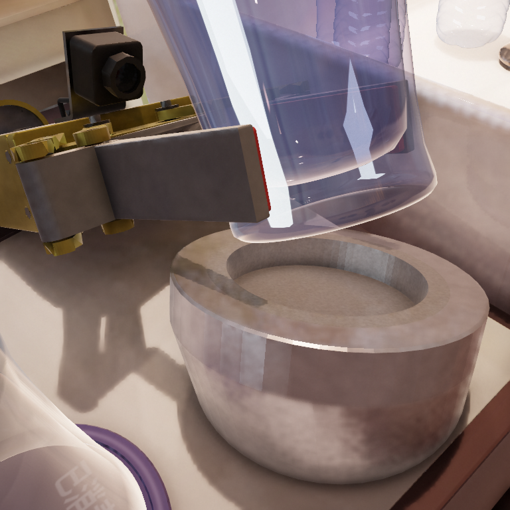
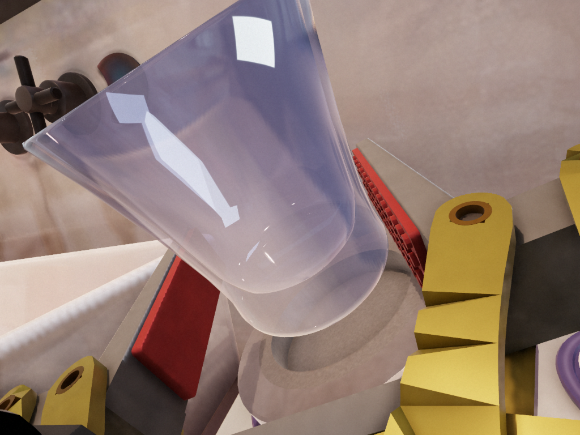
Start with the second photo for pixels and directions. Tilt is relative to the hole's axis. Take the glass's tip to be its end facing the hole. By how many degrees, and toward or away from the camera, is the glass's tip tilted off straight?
21.4 degrees, away from the camera.
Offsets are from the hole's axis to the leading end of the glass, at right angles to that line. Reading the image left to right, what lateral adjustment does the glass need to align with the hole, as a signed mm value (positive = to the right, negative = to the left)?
-0.8 mm
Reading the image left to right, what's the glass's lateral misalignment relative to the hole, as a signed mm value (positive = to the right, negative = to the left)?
+0.8 mm
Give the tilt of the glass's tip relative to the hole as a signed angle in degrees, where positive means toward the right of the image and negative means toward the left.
-2.1°
